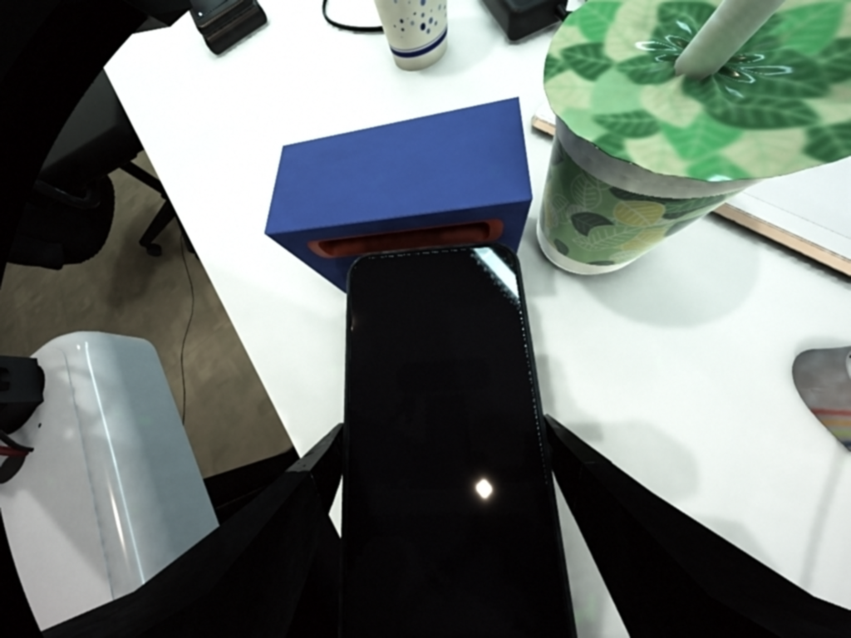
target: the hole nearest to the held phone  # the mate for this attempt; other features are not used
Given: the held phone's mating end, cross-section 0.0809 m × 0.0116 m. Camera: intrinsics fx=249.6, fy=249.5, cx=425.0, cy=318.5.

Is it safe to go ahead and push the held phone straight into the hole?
Not yet. Tilt the held phone's back end 3.5° left and 2.2° toward the camera, pivoting on its leading end. Roll it 6.0° counterclockwise, as seen from its back end. Move the held phone 14.4 mm left and 1.4 mm toward the camera. Then push it straight in.
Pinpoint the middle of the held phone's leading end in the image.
(430, 250)
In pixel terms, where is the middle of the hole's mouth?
(400, 241)
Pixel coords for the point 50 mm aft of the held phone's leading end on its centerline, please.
(436, 354)
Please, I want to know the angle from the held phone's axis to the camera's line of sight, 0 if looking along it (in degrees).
61.1°
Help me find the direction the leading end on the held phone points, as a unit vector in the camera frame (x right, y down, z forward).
[-0.05, -0.97, 0.24]
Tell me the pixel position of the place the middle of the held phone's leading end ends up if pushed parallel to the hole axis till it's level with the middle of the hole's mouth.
(430, 243)
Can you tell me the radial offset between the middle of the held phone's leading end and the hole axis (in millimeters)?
14.5 mm
